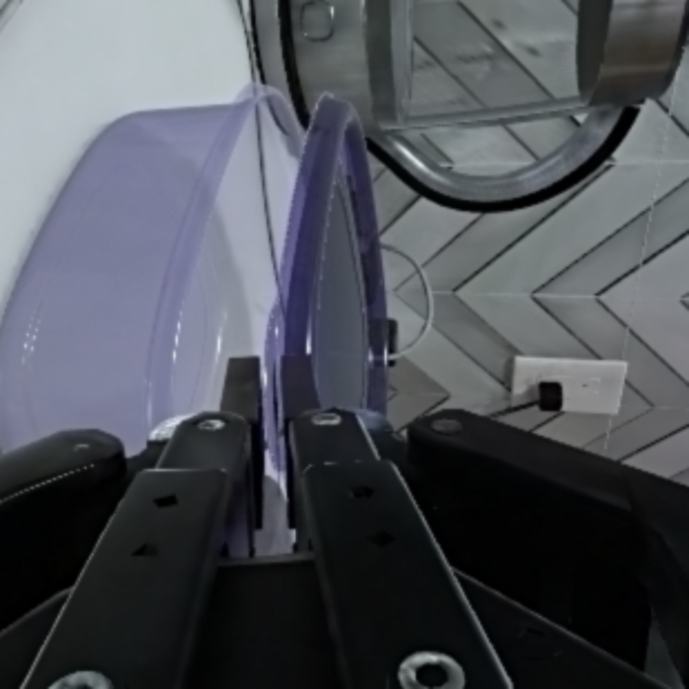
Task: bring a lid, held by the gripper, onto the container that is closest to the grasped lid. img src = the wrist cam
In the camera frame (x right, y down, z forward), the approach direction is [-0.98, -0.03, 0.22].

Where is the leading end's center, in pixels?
(338, 353)
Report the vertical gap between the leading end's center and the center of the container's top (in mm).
18.9
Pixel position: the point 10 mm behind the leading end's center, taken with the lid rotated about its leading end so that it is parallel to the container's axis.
(364, 355)
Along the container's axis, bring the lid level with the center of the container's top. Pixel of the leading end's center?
(291, 351)
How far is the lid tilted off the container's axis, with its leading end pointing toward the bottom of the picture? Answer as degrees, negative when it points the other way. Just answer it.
3
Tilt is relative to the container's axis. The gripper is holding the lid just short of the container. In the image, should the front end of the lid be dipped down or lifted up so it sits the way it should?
up
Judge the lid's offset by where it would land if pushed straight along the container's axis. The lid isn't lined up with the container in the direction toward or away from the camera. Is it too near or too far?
Too far
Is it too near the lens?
No
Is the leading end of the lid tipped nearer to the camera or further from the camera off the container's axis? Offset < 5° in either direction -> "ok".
ok
